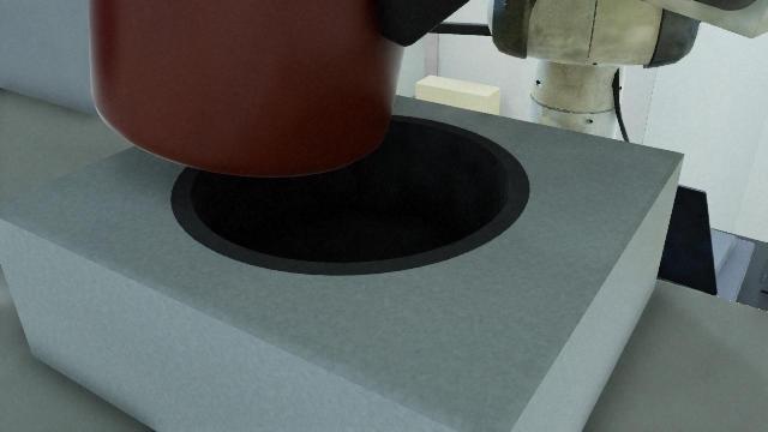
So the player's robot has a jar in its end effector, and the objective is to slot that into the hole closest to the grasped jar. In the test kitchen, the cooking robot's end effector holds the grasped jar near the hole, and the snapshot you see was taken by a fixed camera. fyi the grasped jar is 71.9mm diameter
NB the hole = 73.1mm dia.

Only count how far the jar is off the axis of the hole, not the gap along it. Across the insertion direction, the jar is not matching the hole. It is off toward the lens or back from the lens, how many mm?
Back from the lens, 23.4 mm.

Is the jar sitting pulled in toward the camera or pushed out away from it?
Pushed out away from the camera, 23.4 mm.

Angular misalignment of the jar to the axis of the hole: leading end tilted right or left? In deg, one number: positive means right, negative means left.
-11

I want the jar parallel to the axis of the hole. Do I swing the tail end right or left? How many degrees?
Left, 11 degrees

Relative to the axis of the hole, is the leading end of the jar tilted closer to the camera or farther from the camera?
Farther

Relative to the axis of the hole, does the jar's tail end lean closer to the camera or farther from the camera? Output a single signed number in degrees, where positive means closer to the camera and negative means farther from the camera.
3

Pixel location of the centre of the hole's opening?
(351, 176)

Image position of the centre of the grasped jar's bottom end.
(246, 114)

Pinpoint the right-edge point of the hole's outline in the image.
(503, 164)

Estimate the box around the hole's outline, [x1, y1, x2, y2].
[190, 119, 509, 262]

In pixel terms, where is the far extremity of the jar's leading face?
(251, 67)

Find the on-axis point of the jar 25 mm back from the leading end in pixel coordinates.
(255, 16)

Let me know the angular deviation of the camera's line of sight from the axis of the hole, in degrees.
64 degrees

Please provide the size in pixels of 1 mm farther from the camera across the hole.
1.9

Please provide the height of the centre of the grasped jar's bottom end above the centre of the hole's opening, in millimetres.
8.1 mm

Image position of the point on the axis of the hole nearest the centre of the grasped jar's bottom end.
(350, 144)

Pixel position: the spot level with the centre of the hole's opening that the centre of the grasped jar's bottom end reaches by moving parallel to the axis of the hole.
(250, 143)
